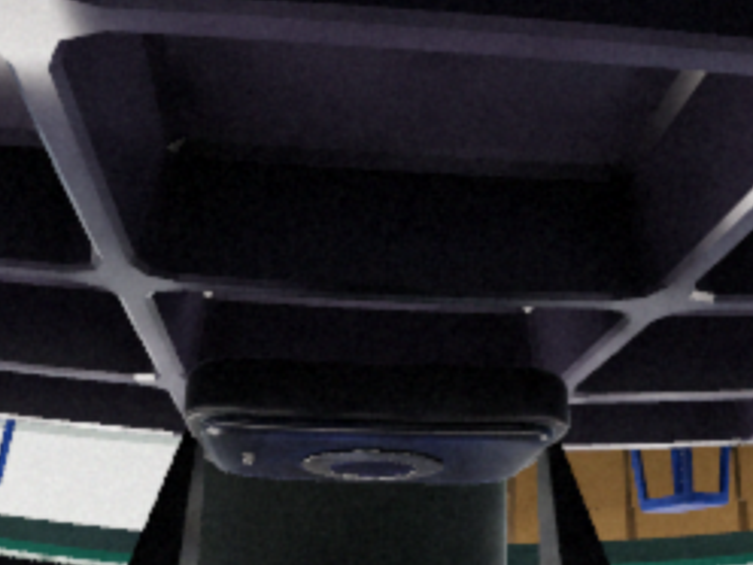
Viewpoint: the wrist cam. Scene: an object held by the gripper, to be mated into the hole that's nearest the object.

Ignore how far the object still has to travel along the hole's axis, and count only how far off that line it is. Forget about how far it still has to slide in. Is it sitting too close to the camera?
Yes
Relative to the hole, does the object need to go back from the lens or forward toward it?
Back from the lens, 12.3 mm.
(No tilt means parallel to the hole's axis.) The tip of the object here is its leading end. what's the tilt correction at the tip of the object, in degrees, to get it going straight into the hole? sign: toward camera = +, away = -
+3°
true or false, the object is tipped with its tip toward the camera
false
